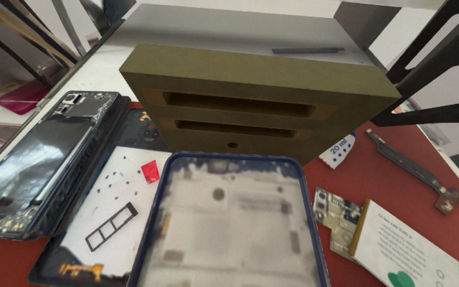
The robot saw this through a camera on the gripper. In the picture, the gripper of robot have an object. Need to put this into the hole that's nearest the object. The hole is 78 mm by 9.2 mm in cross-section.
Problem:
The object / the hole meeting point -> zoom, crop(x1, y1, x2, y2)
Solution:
crop(100, 7, 380, 287)
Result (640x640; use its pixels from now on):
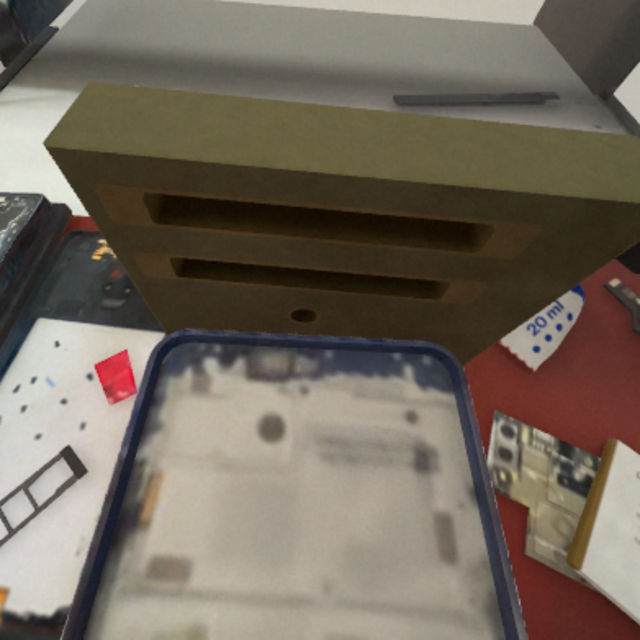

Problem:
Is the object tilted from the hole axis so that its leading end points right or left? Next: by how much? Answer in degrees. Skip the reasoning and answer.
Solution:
1° left

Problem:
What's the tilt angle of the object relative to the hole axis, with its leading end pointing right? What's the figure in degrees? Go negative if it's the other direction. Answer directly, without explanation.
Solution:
-1

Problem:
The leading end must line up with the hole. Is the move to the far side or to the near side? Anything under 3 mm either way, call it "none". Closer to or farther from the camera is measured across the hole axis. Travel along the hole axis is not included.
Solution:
none

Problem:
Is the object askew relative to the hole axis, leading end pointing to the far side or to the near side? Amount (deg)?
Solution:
1° to the far side

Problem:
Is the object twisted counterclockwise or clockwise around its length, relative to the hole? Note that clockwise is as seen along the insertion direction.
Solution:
counterclockwise

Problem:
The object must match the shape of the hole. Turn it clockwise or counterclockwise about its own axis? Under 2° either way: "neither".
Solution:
clockwise
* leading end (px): (307, 339)
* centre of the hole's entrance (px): (310, 279)
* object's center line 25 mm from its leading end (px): (303, 440)
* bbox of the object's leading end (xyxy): [172, 324, 445, 353]
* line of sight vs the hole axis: 54°
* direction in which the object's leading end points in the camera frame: [0.05, -0.85, 0.53]
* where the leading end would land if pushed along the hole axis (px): (310, 284)
